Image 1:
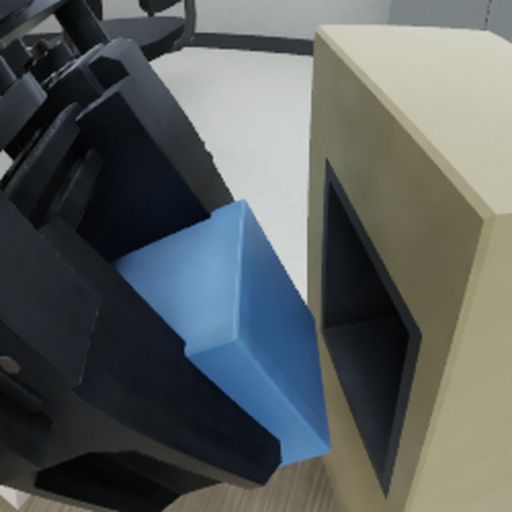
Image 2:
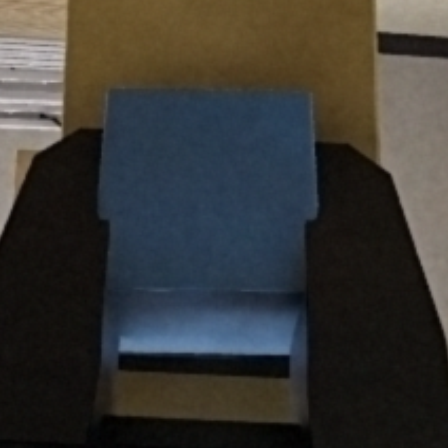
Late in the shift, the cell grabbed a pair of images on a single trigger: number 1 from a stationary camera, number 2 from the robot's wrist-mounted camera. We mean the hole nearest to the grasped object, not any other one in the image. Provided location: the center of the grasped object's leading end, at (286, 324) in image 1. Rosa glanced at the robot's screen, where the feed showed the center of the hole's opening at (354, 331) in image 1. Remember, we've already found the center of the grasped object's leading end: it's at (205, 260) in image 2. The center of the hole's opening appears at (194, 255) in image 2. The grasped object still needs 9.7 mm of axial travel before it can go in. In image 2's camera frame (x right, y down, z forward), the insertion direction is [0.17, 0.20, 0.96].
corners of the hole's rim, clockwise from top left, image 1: (329, 178), (409, 334), (382, 480), (323, 330)
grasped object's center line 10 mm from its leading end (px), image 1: (229, 344)
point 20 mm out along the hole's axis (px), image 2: (171, 262)
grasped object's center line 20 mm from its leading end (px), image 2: (207, 212)
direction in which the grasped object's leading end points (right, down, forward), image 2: [0.00, 0.57, 0.82]
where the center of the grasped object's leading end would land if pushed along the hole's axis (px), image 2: (215, 257)
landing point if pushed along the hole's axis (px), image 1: (347, 314)
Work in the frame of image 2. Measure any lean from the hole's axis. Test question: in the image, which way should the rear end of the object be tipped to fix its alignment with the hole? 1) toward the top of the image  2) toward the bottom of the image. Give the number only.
2
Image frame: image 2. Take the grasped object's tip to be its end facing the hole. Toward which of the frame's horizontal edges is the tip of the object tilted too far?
Toward the bottom edge
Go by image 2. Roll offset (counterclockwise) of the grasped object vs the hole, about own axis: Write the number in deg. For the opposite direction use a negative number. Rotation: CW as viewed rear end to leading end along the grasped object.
2
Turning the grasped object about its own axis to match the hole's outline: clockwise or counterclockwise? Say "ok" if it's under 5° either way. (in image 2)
ok
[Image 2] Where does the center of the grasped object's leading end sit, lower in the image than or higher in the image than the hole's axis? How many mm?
0 mm
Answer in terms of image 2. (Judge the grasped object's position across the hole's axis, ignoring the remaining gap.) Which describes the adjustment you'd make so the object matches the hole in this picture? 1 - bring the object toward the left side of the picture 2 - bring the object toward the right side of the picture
1
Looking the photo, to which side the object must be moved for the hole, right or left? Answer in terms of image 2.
Left
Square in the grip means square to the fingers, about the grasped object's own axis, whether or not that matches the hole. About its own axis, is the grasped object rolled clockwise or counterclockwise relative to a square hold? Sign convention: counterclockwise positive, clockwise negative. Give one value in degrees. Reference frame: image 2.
1
